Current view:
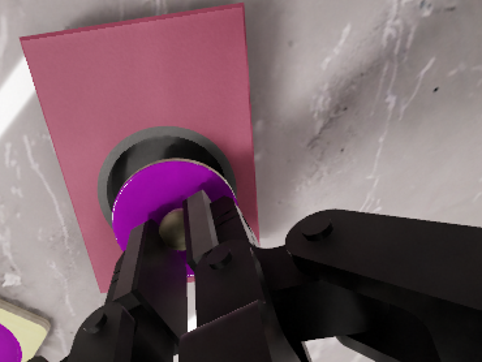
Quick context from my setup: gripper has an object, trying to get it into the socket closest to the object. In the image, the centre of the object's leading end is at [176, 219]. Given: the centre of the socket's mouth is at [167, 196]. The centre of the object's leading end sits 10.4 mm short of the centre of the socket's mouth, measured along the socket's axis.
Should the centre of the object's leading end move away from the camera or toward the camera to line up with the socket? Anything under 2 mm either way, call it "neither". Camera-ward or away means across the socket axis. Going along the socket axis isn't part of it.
Toward
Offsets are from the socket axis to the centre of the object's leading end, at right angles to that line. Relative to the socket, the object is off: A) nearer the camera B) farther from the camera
B
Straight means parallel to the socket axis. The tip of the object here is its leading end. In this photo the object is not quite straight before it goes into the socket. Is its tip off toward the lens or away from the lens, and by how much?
Away from the lens, 3°
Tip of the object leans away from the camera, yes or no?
Yes
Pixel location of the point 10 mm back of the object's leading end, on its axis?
[175, 232]
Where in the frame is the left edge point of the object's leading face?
[113, 213]
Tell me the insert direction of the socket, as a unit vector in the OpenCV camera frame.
[-0.02, -0.46, 0.89]
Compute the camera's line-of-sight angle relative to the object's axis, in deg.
24°
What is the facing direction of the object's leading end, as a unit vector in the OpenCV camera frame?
[-0.02, -0.42, 0.91]
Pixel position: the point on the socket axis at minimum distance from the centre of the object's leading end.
[166, 208]
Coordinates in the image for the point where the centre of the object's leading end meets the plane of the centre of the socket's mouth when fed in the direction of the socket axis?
[177, 206]
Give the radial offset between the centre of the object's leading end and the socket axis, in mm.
5.4 mm
